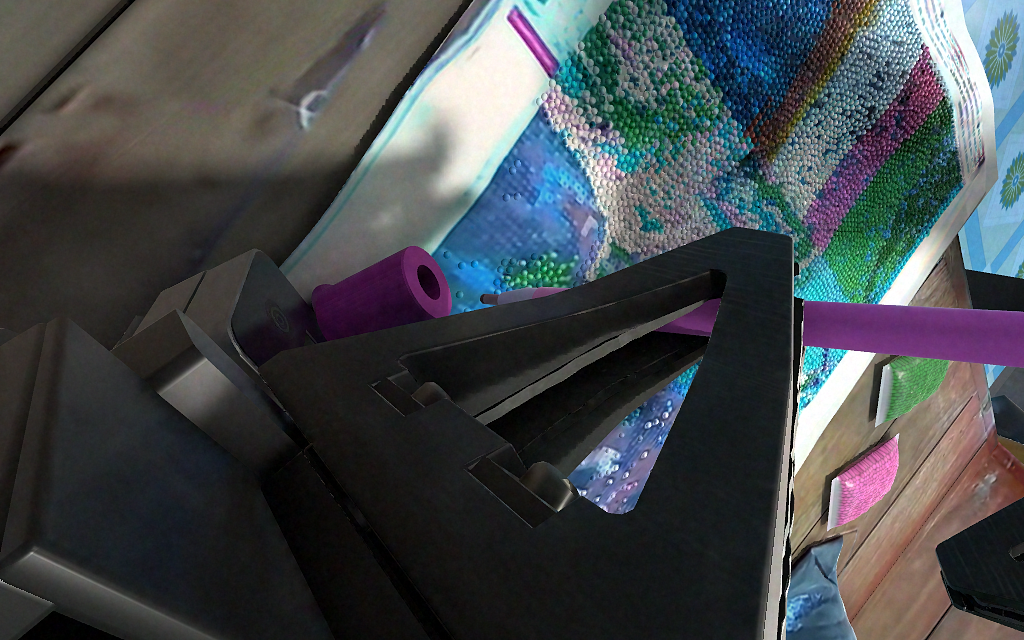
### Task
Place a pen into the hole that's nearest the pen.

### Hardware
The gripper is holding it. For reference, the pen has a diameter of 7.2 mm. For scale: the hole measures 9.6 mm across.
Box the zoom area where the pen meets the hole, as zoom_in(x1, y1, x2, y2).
zoom_in(390, 230, 550, 390)
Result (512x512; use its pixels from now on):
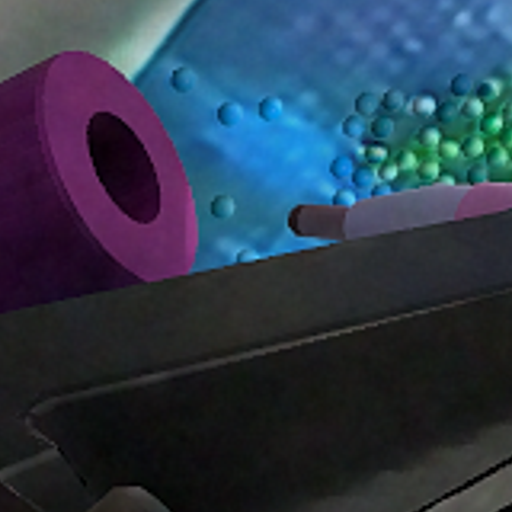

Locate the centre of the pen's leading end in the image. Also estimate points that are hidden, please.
[296, 219]

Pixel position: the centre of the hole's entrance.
[124, 167]

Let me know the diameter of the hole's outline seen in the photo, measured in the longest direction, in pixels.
123 px

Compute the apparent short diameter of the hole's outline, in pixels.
55 px

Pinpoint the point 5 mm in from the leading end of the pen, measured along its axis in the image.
[348, 223]

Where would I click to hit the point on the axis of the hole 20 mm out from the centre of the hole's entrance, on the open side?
[342, 64]

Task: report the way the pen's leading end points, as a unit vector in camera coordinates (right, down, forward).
[-0.80, -0.08, 0.59]

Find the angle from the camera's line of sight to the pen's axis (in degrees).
50°

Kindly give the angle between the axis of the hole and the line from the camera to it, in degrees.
63°

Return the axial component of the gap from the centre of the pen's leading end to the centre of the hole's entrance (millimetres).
13 mm

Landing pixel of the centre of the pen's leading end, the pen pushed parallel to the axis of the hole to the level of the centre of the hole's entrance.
[158, 280]

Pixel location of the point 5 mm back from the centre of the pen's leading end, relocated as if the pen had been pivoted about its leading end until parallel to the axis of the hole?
[353, 194]

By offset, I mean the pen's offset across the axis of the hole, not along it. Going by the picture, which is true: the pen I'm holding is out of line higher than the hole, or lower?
lower

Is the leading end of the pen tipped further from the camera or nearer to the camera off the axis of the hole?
further

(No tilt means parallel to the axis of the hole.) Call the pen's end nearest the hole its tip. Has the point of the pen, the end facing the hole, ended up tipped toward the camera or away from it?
Away from it

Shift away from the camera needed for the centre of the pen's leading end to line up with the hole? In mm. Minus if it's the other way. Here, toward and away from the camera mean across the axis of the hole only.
3

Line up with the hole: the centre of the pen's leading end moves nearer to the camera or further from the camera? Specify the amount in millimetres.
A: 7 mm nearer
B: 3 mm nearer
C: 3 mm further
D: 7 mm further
C

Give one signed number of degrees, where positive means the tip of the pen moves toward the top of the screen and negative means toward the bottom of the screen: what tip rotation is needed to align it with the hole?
-20
